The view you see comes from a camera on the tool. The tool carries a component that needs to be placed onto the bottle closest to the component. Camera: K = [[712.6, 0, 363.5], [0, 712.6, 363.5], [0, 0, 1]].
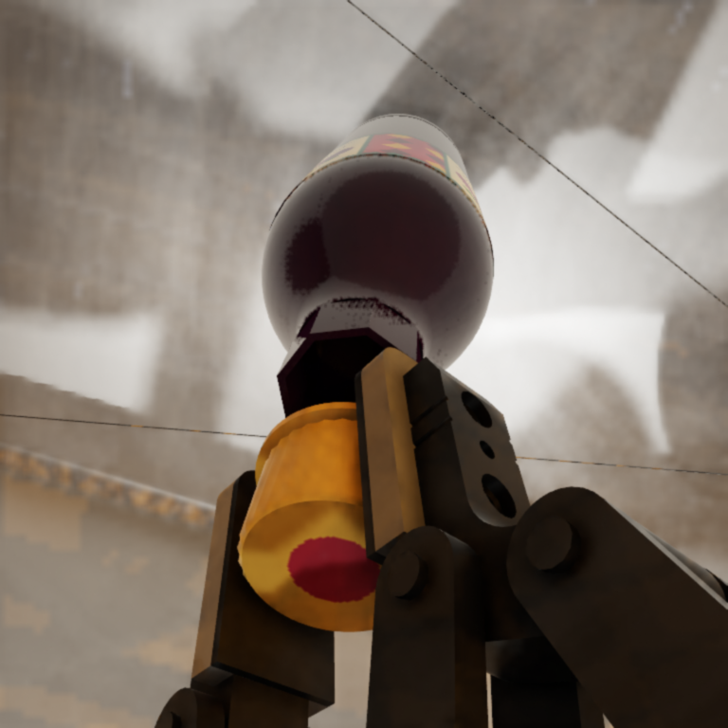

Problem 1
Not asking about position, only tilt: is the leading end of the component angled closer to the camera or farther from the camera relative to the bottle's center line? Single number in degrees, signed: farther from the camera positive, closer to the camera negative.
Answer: -9
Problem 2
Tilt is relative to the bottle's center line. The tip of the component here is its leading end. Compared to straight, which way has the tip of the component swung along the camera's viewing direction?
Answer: Toward the camera
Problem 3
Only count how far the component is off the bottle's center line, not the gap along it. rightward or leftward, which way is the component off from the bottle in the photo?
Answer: rightward
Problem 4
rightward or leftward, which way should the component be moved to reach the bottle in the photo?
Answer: leftward
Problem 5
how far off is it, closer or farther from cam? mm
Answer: farther, 12 mm
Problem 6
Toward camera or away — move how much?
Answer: 12 mm toward the camera.
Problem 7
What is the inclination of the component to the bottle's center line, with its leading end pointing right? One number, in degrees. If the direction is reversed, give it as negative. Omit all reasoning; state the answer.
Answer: 1
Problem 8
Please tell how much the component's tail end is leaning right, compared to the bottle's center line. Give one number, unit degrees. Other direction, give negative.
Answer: -1
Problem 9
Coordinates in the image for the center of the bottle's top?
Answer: [350, 395]
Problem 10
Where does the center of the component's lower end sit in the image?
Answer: [351, 480]
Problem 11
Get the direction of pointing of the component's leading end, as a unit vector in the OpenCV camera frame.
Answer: [0.11, -0.53, 0.84]
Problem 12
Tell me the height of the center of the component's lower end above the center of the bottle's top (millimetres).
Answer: 7 mm
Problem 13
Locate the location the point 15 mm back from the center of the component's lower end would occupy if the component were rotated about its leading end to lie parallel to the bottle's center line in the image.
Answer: [342, 534]
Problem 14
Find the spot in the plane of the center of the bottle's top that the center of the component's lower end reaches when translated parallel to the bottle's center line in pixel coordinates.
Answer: [355, 458]
